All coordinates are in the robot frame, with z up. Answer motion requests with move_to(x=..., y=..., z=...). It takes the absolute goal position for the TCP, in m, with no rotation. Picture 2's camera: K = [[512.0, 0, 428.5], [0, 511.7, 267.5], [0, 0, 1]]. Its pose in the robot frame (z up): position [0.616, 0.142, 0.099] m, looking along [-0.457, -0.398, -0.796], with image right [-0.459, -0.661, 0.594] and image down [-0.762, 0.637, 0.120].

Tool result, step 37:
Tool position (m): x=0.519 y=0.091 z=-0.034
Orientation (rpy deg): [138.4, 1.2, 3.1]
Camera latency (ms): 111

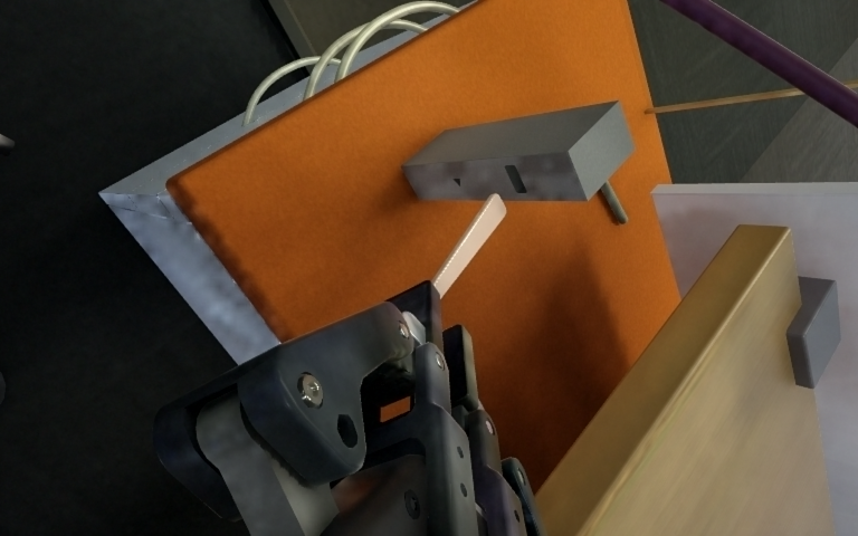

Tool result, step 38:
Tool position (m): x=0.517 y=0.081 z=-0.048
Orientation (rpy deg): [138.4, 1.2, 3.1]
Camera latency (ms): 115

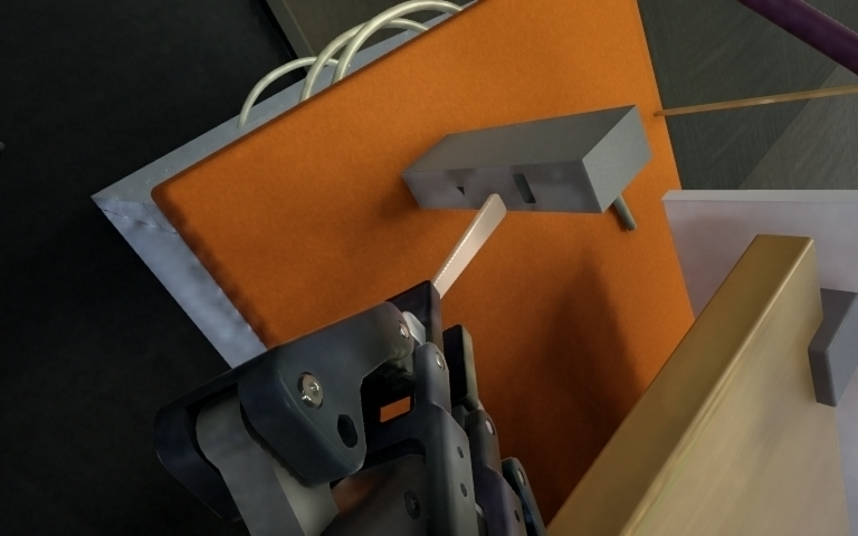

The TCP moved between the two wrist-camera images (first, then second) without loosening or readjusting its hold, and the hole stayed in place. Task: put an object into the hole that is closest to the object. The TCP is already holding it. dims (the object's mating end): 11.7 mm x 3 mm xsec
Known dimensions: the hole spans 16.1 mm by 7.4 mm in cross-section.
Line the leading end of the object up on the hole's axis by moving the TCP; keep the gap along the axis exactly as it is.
move_to(x=0.516, y=0.081, z=-0.044)
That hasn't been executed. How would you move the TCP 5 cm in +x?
move_to(x=0.567, y=0.081, z=-0.048)
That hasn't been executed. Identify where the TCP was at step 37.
x=0.519 y=0.091 z=-0.034
